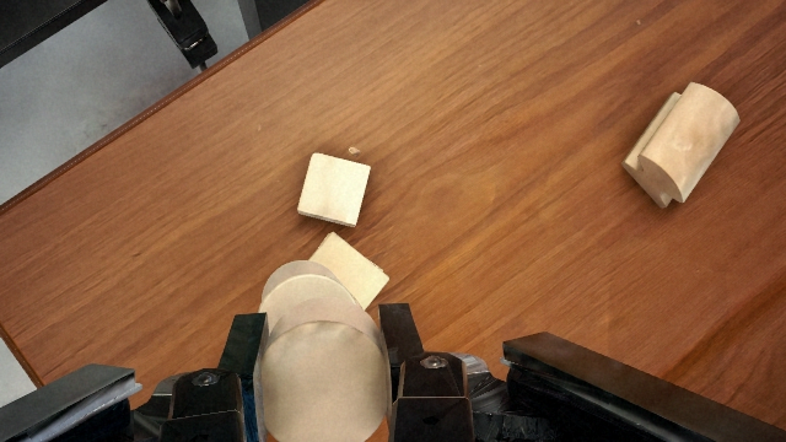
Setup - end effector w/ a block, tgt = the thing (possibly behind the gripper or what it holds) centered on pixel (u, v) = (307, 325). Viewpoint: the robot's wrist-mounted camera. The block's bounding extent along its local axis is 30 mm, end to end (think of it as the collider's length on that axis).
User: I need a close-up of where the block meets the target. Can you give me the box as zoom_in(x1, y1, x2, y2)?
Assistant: zoom_in(210, 202, 450, 442)
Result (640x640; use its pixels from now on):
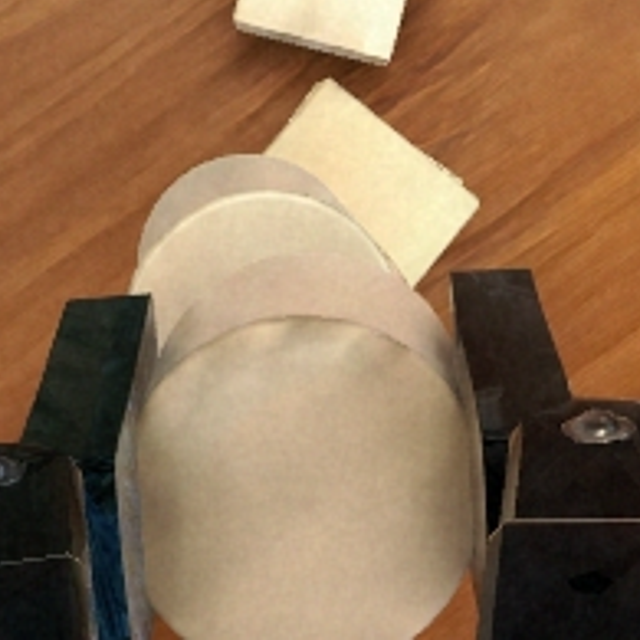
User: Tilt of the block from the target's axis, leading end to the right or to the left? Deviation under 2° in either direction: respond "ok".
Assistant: ok
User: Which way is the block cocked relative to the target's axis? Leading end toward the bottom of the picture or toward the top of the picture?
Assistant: up
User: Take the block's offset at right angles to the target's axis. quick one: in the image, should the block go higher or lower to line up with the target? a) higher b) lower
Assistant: a
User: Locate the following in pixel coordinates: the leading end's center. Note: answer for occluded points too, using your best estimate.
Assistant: (309, 405)
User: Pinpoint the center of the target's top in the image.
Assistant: (261, 328)
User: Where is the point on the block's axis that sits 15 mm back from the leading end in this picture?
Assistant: (307, 448)
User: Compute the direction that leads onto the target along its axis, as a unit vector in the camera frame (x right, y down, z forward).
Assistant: [-0.09, 0.09, 0.99]
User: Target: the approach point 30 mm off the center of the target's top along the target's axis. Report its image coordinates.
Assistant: (255, 342)
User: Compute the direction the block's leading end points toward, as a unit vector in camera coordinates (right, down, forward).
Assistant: [-0.08, -0.07, 0.99]
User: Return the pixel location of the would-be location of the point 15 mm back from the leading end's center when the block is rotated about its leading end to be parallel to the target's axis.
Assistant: (309, 419)
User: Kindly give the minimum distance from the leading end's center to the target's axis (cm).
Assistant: 0.8
